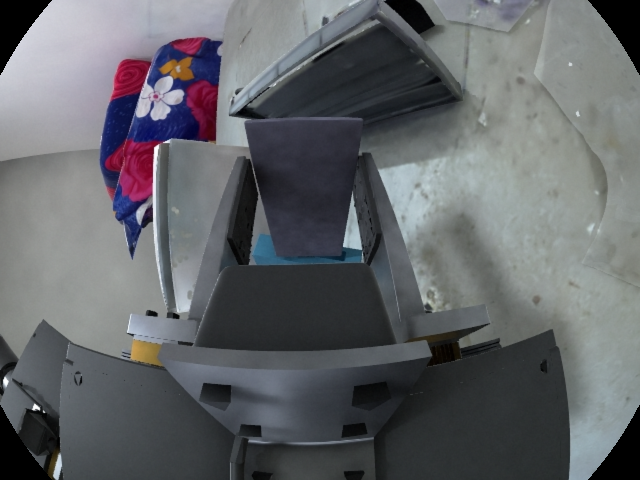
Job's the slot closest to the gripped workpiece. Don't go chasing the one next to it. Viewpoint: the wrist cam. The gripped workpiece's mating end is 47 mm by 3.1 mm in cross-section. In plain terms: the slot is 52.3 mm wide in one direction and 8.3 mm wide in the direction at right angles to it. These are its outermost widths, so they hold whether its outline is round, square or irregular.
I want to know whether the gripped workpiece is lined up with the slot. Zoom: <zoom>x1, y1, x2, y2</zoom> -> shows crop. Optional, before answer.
<zoom>220, 90, 500, 370</zoom>
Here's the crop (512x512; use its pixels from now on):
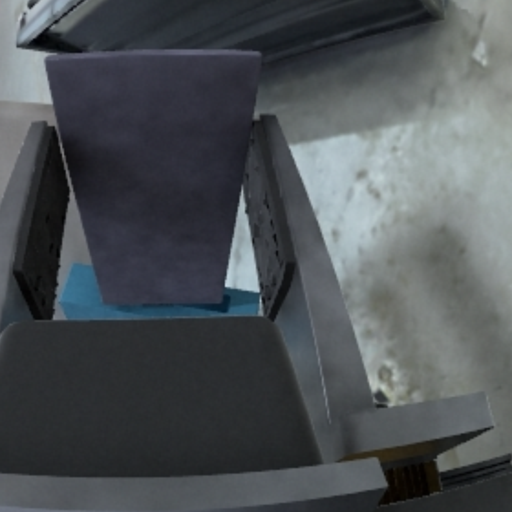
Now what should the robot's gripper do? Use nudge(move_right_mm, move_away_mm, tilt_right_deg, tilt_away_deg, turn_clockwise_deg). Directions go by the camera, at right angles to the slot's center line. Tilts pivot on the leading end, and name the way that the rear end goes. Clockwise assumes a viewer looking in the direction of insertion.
nudge(1.7, 5.2, 0, 0, 12)
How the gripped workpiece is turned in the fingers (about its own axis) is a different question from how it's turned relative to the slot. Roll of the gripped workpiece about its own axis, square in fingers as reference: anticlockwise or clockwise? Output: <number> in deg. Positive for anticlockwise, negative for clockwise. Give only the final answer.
-1
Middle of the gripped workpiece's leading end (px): (162, 302)
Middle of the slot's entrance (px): (166, 294)
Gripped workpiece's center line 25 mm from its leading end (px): (160, 266)
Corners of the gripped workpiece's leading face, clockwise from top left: (103, 299), (220, 298), (221, 304), (103, 305)
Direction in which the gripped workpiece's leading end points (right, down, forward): [-0.02, 0.54, 0.84]
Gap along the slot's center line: 3.1 mm
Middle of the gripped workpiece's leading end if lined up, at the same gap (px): (165, 290)
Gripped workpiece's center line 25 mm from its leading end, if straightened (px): (160, 267)
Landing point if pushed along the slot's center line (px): (162, 305)
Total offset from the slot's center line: 5.5 mm
